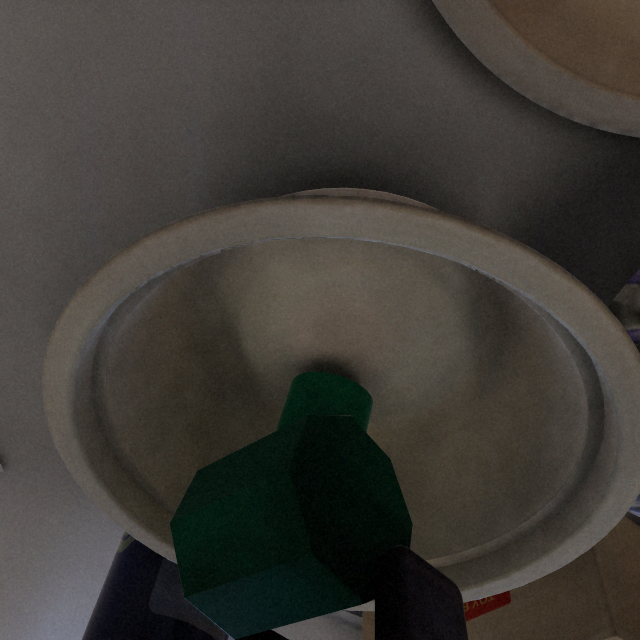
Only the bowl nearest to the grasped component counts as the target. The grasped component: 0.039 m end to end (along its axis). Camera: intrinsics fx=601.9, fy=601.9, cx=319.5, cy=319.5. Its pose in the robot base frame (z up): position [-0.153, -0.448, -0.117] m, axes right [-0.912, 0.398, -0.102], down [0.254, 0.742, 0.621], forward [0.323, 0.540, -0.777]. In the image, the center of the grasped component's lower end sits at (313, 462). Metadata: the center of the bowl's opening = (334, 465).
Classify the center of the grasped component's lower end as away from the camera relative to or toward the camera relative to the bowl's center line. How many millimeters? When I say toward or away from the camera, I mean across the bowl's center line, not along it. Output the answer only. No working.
3.9 mm toward

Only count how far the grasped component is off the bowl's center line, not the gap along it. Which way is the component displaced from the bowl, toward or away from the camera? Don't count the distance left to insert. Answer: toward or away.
toward

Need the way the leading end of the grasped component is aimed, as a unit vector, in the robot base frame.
[-0.07, 0.13, -0.99]

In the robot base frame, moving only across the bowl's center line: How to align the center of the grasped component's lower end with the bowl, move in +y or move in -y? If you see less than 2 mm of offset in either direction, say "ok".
+y

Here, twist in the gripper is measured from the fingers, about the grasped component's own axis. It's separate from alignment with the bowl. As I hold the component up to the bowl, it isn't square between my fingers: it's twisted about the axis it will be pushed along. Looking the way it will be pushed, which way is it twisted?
Clockwise

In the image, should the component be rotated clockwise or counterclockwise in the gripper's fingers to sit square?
counterclockwise

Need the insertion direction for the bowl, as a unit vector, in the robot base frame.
[0.00, 0.00, -1.00]

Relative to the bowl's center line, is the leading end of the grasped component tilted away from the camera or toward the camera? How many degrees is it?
5° away
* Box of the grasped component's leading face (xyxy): [237, 410, 394, 507]
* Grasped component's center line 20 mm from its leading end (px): (292, 526)
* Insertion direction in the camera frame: [0.10, -0.62, 0.78]
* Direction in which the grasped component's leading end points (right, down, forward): [0.22, -0.53, 0.82]
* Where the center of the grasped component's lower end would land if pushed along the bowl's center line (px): (314, 453)
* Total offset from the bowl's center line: 6.8 mm
